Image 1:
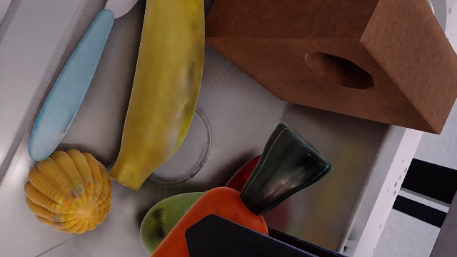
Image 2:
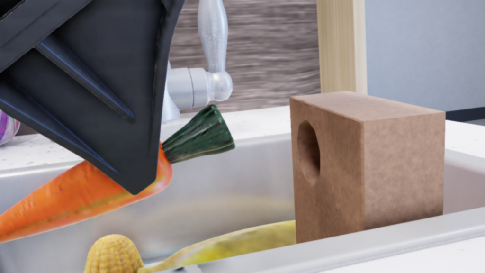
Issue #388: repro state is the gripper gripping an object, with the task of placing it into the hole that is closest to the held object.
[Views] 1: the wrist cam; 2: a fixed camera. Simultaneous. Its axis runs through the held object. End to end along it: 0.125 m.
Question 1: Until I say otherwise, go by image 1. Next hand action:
Tilt the object's tail end 19 degrees to the right and 9 degrees nearer to the camera, pivoting on its leading end. Shift the object 19.8 mm further from the camera. Then push it straight in.
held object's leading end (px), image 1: (309, 142)
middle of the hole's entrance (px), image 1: (338, 71)
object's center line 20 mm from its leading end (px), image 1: (267, 183)
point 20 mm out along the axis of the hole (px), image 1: (316, 116)
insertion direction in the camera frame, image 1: [0.45, -0.89, 0.09]
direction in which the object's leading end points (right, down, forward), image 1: [0.68, -0.72, -0.14]
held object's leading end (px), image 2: (226, 124)
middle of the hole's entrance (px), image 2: (308, 152)
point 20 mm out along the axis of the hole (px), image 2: (265, 157)
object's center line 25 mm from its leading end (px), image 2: (176, 147)
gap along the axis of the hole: 33.8 mm
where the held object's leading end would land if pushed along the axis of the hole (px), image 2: (296, 116)
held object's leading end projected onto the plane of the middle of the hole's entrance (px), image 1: (351, 54)
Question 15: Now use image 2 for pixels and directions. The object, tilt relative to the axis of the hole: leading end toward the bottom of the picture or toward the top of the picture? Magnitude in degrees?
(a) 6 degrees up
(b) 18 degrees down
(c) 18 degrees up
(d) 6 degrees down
c
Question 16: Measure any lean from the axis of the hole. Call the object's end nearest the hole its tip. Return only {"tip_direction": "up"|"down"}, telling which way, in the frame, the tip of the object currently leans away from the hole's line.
{"tip_direction": "up"}
